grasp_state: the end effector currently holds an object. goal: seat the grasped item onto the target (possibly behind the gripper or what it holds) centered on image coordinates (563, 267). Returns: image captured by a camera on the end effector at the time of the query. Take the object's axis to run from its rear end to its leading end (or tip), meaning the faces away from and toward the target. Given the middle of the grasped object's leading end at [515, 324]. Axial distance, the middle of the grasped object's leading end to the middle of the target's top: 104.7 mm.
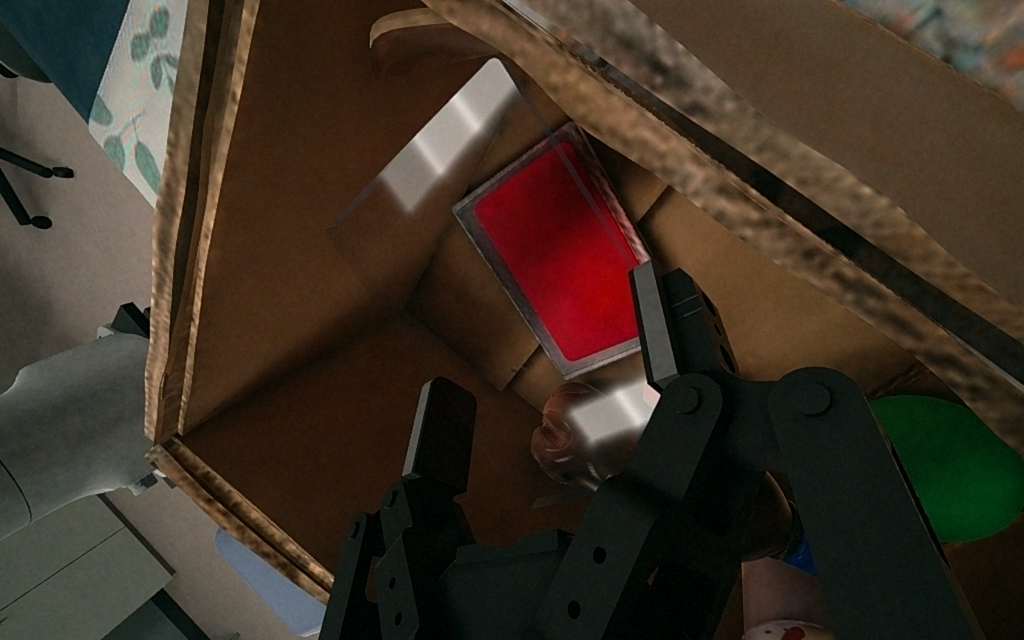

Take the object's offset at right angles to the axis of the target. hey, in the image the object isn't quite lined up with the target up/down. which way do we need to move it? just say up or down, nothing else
down
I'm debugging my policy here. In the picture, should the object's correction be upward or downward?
Downward
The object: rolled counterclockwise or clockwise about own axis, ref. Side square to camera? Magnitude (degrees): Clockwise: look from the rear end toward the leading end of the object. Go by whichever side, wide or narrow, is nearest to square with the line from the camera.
11.3° clockwise
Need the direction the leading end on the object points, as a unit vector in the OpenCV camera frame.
[0.41, -0.37, 0.83]
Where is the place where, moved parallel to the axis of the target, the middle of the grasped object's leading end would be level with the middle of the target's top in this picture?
[581, 255]
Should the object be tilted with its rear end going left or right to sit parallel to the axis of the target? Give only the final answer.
Right
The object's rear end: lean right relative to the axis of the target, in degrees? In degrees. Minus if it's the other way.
-3.7
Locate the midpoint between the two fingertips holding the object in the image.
[537, 334]
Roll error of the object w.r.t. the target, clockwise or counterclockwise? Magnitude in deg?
2.2° counterclockwise
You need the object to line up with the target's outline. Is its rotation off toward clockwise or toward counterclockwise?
It's off toward counterclockwise.
